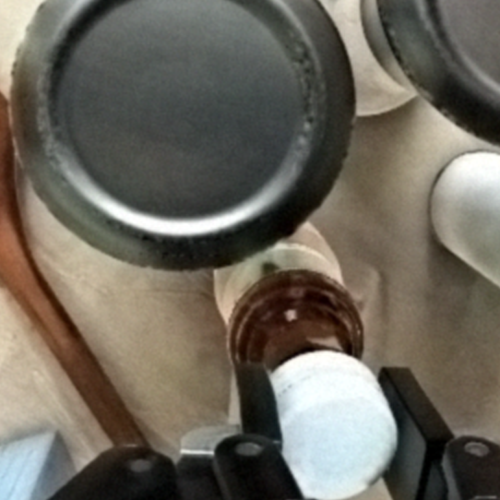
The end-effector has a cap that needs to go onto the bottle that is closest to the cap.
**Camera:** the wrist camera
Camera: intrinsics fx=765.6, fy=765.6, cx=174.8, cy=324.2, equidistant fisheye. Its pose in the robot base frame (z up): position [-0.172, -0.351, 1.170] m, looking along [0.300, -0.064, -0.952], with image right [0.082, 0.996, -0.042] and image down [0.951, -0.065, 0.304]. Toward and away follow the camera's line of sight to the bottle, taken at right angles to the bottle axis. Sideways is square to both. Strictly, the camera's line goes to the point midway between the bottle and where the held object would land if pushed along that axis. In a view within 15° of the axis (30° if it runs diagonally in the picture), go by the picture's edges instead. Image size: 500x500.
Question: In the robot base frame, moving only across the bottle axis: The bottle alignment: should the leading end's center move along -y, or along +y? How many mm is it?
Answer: +y, 1.4 mm
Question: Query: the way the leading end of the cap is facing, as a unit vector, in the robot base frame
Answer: [-0.07, -0.04, -1.00]
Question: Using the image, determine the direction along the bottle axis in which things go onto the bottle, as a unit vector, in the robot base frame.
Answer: [0.00, 0.00, -1.00]
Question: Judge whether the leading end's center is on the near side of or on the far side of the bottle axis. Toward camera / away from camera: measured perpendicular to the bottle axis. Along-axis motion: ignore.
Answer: near side
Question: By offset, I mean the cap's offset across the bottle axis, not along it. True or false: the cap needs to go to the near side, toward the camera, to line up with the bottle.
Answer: False
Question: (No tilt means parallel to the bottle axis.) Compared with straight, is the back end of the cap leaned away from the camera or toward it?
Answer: Away from the camera
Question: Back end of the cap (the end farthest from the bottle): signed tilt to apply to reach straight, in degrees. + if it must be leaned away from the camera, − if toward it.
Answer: -5°
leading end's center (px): (319, 408)
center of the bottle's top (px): (310, 384)
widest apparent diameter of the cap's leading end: 127 px
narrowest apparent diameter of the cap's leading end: 110 px
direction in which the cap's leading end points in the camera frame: [0.00, -0.37, 0.93]
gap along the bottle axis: 26.8 mm
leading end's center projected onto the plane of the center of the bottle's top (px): (305, 367)
